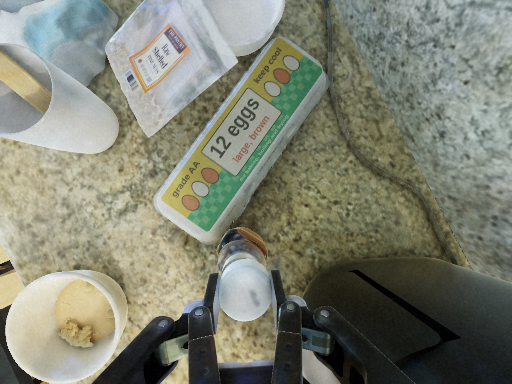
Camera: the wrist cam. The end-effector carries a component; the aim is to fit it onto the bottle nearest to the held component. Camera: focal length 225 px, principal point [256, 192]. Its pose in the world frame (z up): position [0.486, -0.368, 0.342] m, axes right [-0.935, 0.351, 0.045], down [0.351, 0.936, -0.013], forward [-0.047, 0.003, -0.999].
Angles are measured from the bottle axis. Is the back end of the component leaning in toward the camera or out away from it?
toward

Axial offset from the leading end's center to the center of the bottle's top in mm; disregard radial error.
14.6 mm

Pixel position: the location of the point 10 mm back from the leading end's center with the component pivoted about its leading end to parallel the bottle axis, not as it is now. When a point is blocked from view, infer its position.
[245, 290]

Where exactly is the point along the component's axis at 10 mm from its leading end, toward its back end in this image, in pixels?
[245, 289]

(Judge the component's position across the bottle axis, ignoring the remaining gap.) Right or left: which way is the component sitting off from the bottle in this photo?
right

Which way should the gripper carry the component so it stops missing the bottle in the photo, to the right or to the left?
It should carry it to the left.

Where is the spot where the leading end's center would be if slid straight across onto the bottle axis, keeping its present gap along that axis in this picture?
[240, 285]

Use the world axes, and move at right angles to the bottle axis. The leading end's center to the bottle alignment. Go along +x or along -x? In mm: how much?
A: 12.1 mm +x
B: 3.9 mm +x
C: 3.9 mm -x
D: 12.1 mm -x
B

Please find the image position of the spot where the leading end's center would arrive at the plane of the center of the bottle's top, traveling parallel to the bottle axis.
[245, 278]

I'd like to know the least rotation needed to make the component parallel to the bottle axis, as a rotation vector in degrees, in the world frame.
[-4, 1, 0]

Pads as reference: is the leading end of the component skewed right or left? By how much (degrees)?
1° right

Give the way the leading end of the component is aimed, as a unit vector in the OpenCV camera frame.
[-0.03, 0.09, 1.00]

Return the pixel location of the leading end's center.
[245, 284]

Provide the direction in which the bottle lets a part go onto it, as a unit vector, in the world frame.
[0.00, 0.00, -1.00]

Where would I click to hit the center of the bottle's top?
[240, 278]
